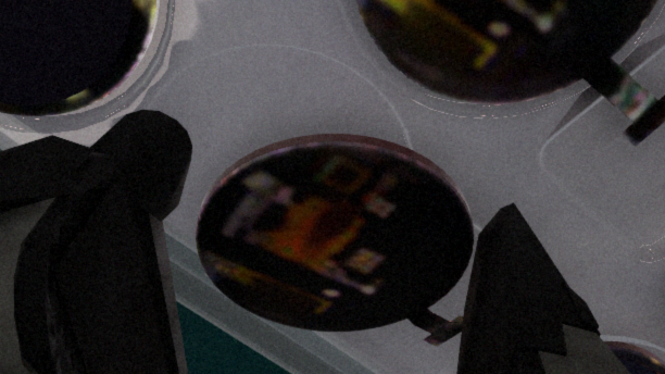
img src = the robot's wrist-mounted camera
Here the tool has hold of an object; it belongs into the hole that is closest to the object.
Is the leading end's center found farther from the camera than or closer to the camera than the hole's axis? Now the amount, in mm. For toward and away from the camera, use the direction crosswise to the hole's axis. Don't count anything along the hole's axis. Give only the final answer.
Farther, 5.7 mm
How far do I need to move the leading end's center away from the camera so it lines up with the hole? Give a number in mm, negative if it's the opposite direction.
-5.7
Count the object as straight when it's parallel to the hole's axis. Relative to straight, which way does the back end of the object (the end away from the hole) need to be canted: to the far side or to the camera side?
Camera side
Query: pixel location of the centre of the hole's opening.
(274, 184)
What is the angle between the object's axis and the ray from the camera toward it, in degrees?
47°
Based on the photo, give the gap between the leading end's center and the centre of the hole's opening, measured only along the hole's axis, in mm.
6.6 mm
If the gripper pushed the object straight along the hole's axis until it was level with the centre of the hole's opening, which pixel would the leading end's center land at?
(334, 217)
